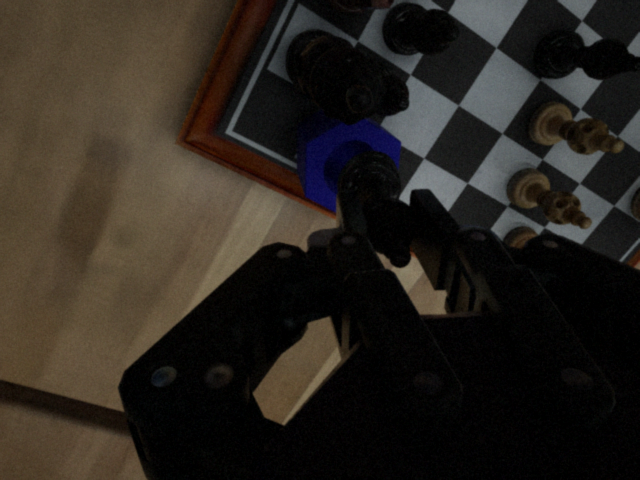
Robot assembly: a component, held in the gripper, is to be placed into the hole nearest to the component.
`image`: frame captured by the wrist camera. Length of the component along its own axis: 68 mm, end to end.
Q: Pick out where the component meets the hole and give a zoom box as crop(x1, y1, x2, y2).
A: crop(250, 100, 480, 330)
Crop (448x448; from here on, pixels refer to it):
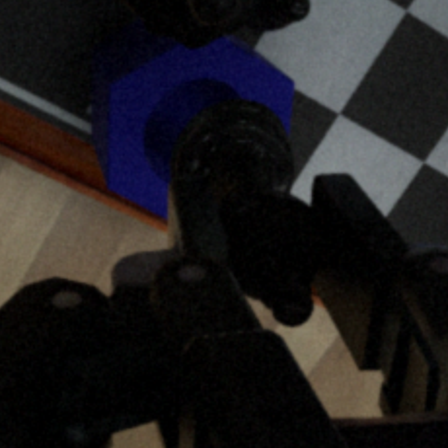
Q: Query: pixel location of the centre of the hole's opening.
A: (200, 136)
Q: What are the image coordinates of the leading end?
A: (232, 160)
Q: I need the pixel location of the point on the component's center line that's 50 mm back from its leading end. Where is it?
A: (273, 260)
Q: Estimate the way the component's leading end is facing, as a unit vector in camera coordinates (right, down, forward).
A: [-0.05, -0.48, 0.88]
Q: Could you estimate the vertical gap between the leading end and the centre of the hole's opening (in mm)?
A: 43.3 mm
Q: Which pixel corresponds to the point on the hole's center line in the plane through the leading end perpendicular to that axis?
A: (238, 191)
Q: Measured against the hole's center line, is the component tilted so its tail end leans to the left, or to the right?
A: left
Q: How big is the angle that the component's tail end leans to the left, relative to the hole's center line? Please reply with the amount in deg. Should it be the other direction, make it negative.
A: 5
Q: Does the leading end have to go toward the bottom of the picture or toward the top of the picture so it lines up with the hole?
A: down
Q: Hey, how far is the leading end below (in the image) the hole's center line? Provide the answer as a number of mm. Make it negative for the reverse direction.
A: -7.7
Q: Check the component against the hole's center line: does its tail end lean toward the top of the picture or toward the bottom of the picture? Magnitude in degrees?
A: down, 2°
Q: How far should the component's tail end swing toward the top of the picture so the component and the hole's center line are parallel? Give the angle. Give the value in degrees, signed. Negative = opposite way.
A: 2
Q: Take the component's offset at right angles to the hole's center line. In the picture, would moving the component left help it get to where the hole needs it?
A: No
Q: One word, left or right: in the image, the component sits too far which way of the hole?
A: left
